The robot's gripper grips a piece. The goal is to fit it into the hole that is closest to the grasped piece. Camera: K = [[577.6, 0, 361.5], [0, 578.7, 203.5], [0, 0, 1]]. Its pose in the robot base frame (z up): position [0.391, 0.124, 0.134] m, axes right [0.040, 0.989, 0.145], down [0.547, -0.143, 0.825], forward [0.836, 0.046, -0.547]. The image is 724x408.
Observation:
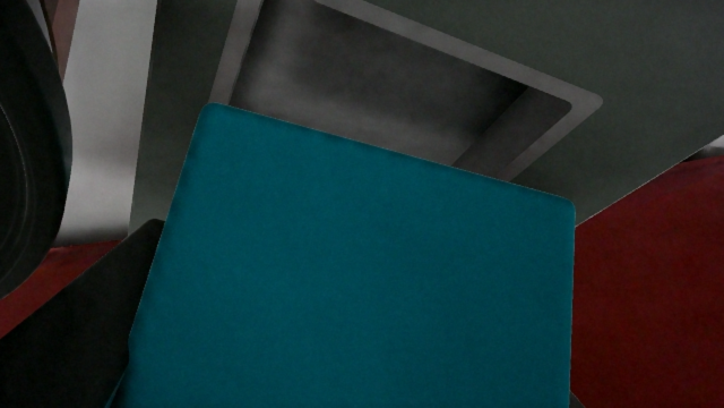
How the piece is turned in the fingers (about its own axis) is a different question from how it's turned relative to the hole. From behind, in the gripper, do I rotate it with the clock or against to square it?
with
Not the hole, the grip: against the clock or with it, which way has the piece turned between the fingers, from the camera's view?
against
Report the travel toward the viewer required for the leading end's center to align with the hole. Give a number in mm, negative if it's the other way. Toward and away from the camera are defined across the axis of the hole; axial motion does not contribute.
-3.1
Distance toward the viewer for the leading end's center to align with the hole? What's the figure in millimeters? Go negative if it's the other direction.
-3.1
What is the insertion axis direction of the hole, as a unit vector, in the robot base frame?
[0.00, 0.30, -0.96]
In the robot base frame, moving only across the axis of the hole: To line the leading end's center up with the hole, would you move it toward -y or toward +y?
-y
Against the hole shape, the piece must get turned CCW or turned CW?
CW
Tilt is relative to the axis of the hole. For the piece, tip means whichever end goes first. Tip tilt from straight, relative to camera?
10.6° toward the camera.
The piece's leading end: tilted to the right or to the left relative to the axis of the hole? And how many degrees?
Right, 1.0°
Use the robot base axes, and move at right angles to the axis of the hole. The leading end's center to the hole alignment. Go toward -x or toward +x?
+x
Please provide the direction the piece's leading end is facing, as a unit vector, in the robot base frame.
[-0.18, 0.33, -0.93]
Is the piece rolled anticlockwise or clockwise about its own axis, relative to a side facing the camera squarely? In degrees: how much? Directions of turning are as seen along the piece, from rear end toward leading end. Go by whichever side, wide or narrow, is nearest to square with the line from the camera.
Clockwise, 9.5°
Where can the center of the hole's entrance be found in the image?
(363, 141)
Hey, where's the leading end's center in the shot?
(351, 210)
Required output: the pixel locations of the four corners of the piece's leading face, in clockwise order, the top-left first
(201, 83), (580, 198), (432, 280), (201, 219)
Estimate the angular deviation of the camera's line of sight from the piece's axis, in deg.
69.1°
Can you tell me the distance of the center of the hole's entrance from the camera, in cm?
8.9 cm
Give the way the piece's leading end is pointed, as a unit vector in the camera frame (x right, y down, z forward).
[0.19, -0.91, 0.37]
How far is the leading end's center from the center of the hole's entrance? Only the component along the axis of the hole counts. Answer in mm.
14.4 mm
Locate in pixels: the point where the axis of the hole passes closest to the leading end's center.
(347, 221)
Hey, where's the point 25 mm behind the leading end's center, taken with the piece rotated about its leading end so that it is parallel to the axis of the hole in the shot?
(314, 398)
